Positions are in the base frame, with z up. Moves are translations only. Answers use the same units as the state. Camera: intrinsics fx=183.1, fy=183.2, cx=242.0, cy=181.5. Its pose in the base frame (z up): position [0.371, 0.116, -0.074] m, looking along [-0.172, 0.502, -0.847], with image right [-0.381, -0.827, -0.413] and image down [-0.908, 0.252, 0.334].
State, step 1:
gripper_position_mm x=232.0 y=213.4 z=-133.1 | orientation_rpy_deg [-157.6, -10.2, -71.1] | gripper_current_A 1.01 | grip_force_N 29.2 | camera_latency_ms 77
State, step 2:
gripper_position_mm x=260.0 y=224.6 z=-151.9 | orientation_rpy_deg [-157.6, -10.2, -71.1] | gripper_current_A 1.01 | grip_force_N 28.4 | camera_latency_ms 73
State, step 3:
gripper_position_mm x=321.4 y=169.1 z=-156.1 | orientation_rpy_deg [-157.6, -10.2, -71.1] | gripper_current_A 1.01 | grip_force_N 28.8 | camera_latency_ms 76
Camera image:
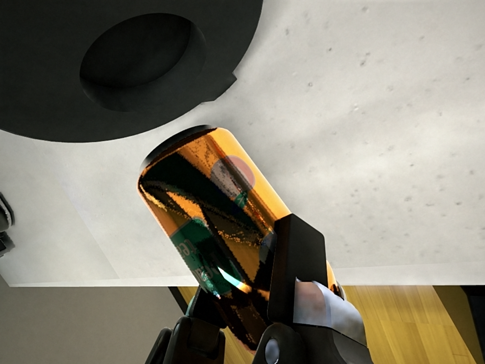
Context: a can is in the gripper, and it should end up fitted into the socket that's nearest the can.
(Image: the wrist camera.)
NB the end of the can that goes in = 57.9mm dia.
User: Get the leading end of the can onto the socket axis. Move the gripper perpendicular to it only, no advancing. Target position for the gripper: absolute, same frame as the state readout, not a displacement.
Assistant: x=324.2 y=153.5 z=-151.8
